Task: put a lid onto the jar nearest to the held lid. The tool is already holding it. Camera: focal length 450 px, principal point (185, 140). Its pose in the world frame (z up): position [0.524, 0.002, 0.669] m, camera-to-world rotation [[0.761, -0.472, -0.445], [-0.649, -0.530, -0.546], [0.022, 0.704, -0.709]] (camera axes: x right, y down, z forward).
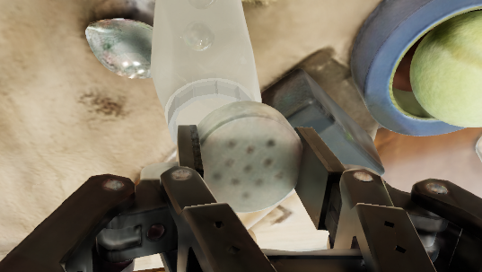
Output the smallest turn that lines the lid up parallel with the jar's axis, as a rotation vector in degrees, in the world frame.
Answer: [15, -15, 0]
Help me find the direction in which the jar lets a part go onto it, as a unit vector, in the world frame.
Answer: [0.00, 0.00, -1.00]
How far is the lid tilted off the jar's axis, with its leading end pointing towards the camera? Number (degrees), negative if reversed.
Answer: -21
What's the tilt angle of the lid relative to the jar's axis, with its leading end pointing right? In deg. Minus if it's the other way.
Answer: -5
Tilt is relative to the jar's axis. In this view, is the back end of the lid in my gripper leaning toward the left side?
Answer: No
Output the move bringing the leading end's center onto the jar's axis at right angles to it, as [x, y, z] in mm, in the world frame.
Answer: [-6.9, 8.5, 0.0]
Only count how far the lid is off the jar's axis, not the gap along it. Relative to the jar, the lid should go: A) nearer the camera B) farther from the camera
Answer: A
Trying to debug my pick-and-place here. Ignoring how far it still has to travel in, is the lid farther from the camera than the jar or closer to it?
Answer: Farther
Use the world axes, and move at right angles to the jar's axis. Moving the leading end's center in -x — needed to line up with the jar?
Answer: Yes
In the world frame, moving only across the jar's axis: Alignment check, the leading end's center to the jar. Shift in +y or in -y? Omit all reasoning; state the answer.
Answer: +y
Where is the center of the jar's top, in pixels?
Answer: (212, 128)
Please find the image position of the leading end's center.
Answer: (241, 148)
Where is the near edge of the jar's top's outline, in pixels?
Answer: (206, 93)
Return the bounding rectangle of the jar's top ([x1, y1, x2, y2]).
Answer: [168, 93, 255, 158]
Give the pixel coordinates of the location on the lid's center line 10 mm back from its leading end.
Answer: (245, 159)
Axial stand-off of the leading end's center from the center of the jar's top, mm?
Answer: 9.8 mm
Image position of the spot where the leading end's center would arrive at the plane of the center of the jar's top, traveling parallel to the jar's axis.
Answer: (238, 131)
